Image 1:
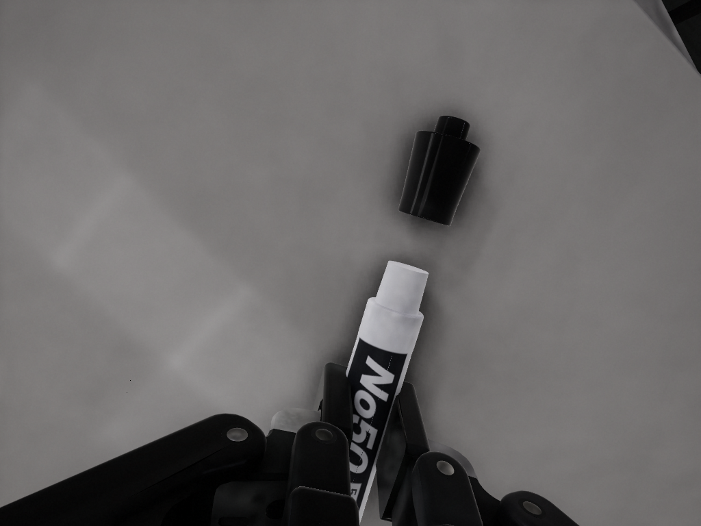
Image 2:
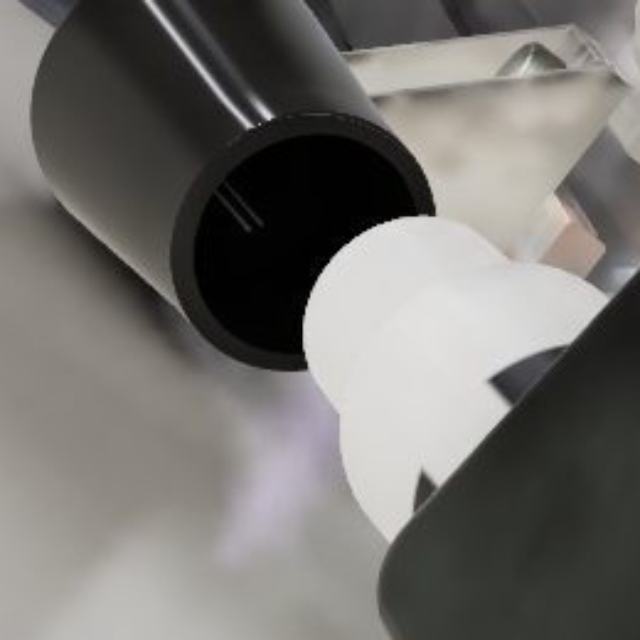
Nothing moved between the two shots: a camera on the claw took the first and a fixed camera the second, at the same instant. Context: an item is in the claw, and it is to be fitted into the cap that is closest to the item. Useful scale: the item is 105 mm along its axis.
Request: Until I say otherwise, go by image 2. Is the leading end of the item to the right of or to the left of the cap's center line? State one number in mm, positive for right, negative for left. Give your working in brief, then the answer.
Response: Leading end at (409, 320), cap at (306, 245)
Gap along the axis ≈ 14.5 mm
Pushed straight in, it lands at (320, 220)
Its miss has a component of 15.9 px right
Scale that way ≈ 17.3 px/mm
Offset = 15.9 / 17.3 = 0.9 mm
Answer: +0.9
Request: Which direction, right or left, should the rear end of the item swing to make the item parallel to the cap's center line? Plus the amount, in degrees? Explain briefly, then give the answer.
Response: Leading end at (409, 320)
10 mm back along its center line: (476, 393)
If it were straight, that would be at (474, 394)
The difference has a component of 1.4 px right
At about 18.34 px/mm, that's 1.4 / 18.34 = 0.1 mm
Its rear end leans asin(0.1 / 10) = 1° that way, so its leading end points left
Answer: Left, 1°
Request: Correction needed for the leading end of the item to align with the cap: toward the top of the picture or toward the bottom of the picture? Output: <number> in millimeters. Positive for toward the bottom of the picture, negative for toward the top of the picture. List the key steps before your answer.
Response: Leading end at (409, 320), cap at (306, 245)
Gap along the axis ≈ 14.5 mm
Pushed straight in, it lands at (320, 220)
Its miss has a component of 21.9 px toward the top of the picture
Scale that way ≈ 16.43 px/mm
Offset = 21.9 / 16.43 = 1.3 mm
Answer: +1.3
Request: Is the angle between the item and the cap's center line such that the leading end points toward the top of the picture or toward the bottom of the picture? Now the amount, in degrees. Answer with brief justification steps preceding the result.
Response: Leading end at (409, 320)
10 mm back along its center line: (476, 393)
If it were straight, that would be at (474, 394)
The difference has a component of 0.5 px toward the top of the picture
At about 17.24 px/mm, that's 0.5 / 17.24 = 0.0 mm
Its rear end leans asin(0.0 / 10) = 0° that way
Answer: 0°
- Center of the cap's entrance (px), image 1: (423, 218)
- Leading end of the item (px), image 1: (408, 267)
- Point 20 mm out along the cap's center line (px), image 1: (402, 284)
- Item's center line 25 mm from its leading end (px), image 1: (383, 347)
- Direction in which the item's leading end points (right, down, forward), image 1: [0.28, -0.95, -0.13]
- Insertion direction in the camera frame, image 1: [0.28, -0.95, -0.13]
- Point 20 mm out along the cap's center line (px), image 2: (430, 386)
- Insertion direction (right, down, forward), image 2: [-0.44, -0.47, 0.76]
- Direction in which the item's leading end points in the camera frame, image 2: [-0.45, -0.47, 0.76]
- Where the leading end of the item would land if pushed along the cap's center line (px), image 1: (423, 218)
